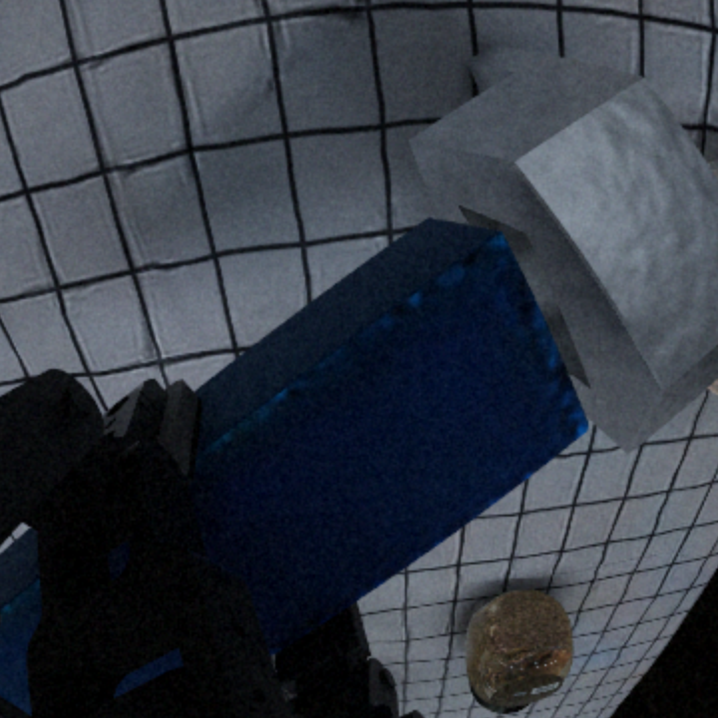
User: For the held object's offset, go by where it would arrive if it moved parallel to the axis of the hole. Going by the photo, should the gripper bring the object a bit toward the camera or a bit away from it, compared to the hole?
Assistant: A bit away from the camera, 25 mm.

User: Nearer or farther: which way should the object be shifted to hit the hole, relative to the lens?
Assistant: Farther

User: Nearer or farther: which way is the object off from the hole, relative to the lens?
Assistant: Nearer

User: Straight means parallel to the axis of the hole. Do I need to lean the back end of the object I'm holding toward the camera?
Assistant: No.

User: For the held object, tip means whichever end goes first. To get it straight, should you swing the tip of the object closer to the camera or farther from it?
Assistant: closer

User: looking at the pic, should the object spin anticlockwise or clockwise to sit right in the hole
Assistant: clockwise

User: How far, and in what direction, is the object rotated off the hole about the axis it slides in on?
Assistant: 7 degrees counterclockwise

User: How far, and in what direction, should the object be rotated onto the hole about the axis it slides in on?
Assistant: 7 degrees clockwise
